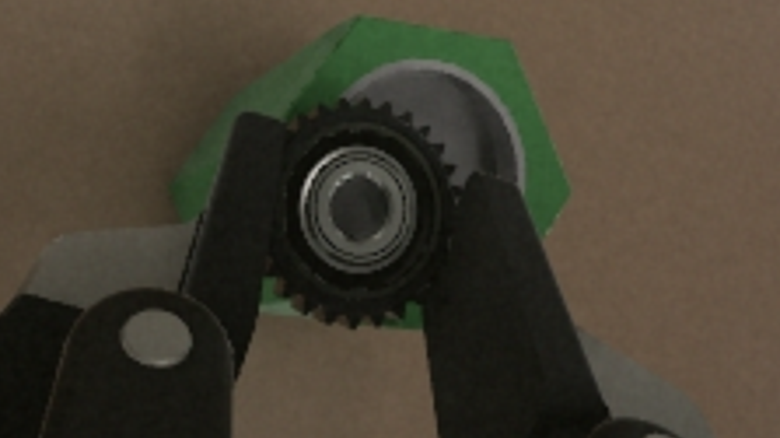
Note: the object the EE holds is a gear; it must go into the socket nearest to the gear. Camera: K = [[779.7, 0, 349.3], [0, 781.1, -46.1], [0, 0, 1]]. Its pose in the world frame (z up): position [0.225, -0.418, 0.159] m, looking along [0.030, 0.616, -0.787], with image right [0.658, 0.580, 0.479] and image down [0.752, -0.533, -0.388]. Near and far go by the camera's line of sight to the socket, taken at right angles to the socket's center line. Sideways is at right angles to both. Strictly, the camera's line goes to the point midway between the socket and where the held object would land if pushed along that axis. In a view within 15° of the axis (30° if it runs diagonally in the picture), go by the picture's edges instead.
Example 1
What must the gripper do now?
Swing the gear's back end 8 degrees down in the image and 6 degrees away from the camera, pivoting on its leading end. Move the gear 9 mm up in the image and 10 mm away from the camera. Then push it straight in.
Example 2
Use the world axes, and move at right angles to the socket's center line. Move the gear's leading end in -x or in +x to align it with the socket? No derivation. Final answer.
+x
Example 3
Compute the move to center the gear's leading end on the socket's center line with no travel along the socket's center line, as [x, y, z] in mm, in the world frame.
[5.2, 12.0, 4.4]
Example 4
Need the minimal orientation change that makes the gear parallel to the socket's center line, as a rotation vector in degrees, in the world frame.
[5, 9, 3]
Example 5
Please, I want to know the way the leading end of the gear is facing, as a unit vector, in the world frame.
[0.16, 0.27, -0.95]
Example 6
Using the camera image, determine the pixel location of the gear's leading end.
(343, 211)
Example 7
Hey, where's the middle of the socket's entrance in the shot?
(422, 172)
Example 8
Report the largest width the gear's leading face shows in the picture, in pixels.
212 px
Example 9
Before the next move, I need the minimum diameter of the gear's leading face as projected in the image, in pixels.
197 px
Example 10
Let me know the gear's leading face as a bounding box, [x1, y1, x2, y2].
[242, 110, 439, 322]
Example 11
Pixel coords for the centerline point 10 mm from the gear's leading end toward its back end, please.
(357, 207)
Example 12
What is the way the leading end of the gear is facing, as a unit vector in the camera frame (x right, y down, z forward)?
[-0.20, 0.35, 0.92]
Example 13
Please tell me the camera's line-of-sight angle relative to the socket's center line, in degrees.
20 degrees
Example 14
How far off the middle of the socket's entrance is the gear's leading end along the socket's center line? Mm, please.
2 mm
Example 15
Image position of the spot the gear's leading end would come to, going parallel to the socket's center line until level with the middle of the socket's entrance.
(339, 209)
